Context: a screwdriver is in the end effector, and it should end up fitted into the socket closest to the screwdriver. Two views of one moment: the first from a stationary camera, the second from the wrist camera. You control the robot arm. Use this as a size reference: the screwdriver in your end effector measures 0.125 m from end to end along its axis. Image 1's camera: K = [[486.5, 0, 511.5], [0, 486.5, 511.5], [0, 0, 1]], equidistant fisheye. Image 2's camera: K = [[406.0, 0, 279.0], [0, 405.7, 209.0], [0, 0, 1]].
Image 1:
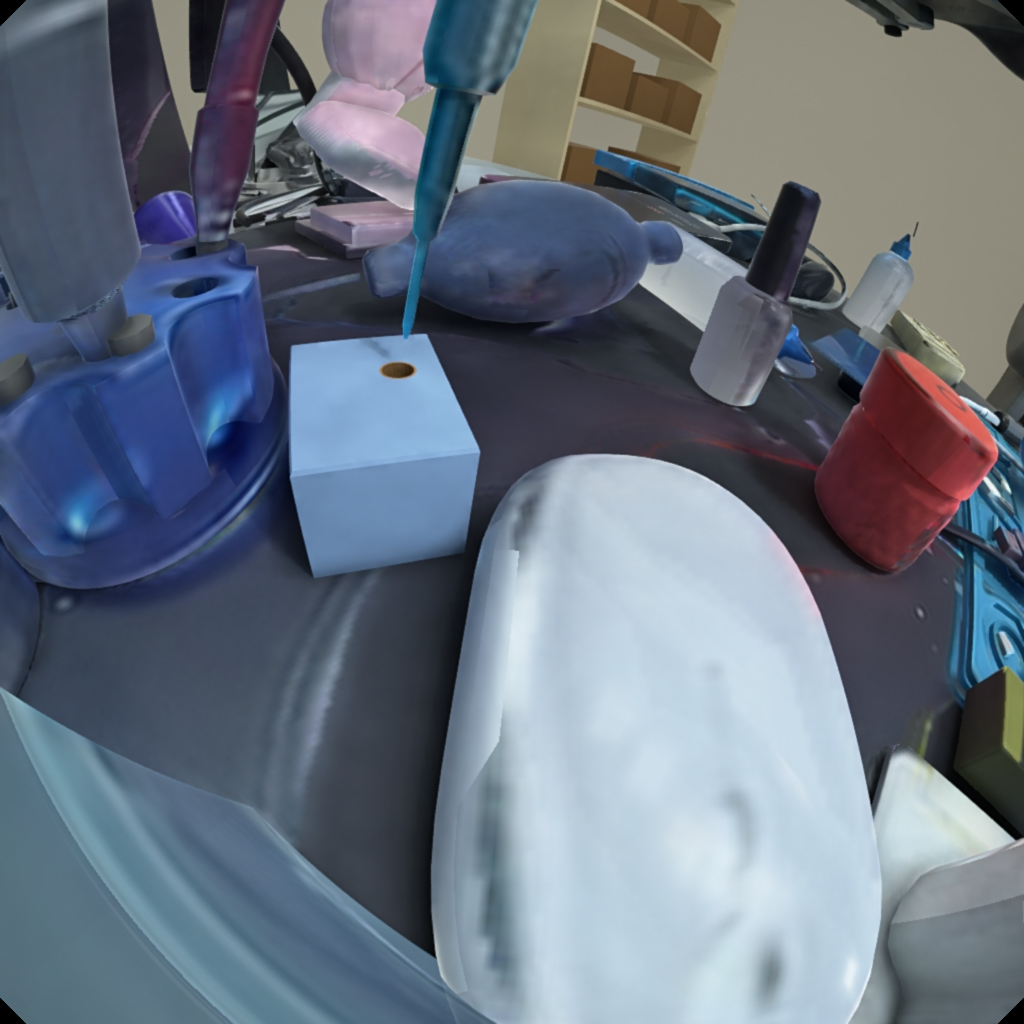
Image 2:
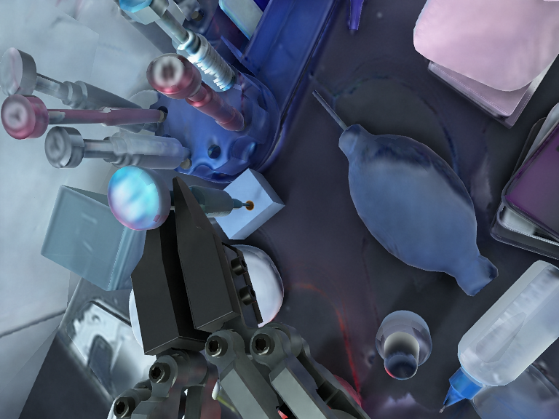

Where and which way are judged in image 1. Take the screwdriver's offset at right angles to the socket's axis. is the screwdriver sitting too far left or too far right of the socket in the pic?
too far right

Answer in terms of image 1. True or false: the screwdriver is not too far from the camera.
False

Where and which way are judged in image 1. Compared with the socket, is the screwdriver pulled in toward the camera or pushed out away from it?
Pushed out

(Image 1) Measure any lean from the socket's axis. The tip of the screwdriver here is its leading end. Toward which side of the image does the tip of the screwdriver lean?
Left

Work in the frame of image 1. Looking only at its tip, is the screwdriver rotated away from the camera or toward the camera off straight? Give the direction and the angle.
Toward the camera, 2.3°

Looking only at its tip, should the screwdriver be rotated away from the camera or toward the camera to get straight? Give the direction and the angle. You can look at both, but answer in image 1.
Away from the camera, 2.3°
